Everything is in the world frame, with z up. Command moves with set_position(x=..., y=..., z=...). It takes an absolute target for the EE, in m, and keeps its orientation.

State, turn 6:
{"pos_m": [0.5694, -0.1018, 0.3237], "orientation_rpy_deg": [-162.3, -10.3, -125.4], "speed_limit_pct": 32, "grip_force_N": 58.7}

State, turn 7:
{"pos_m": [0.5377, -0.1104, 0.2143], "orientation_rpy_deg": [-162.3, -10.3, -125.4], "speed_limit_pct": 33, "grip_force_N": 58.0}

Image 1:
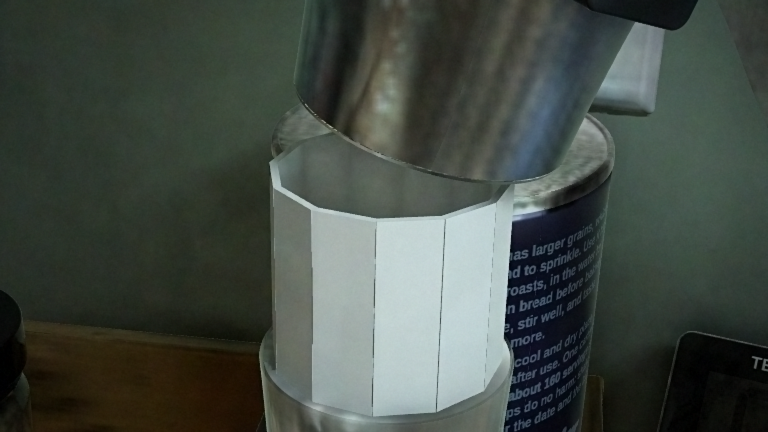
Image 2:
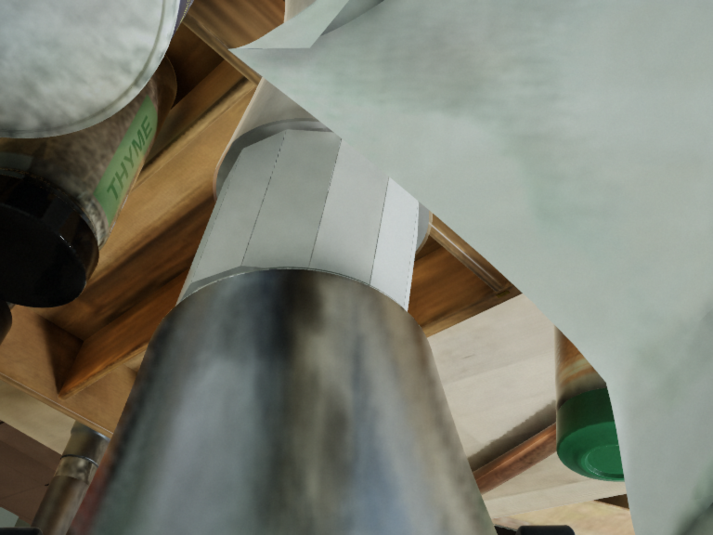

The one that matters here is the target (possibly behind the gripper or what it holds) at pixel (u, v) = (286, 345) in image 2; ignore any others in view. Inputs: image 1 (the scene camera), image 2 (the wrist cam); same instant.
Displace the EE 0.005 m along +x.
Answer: set_position(x=0.5427, y=-0.1104, z=0.2143)

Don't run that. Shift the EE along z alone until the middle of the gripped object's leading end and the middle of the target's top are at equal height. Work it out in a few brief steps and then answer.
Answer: Now at [0.5377, -0.1104, 0.2143]
Move by [0.0000, 0.0000, -0.0104]
x: 0.5377 + 0.0000 = 0.5377
y: -0.1104 + 0.0000 = -0.1104
z: 0.2143 - 0.0104 = 0.2039
Answer: set_position(x=0.5377, y=-0.1104, z=0.2039)

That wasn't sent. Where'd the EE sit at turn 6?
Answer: [0.5694, -0.1018, 0.3237]

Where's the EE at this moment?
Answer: [0.5377, -0.1104, 0.2143]
